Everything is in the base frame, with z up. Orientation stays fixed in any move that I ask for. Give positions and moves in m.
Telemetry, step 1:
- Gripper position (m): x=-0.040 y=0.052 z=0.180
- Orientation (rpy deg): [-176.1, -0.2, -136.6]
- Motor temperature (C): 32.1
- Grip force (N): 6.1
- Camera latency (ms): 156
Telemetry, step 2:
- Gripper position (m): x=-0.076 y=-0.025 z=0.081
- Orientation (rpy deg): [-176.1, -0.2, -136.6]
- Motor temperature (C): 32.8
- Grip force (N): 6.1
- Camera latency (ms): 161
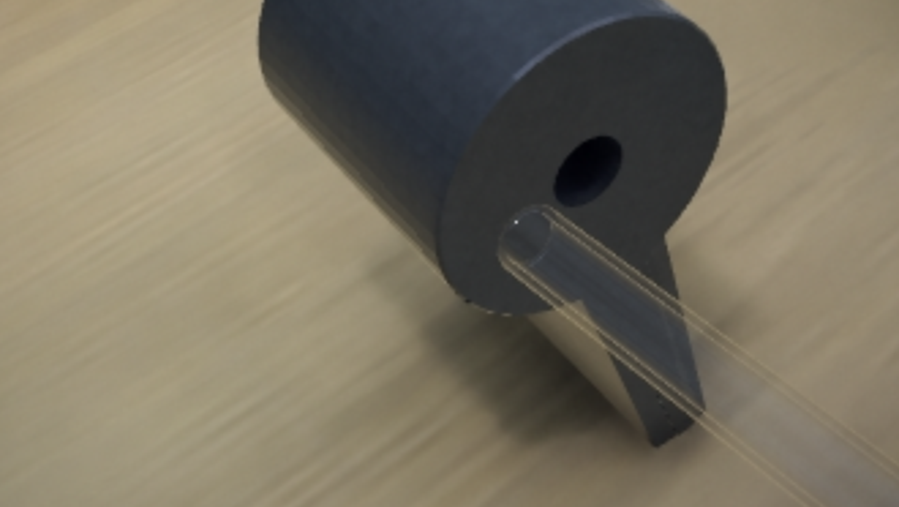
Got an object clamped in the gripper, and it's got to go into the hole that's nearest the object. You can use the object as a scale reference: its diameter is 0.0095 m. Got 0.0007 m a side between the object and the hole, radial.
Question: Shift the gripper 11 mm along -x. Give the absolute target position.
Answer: x=-0.087 y=-0.025 z=0.081
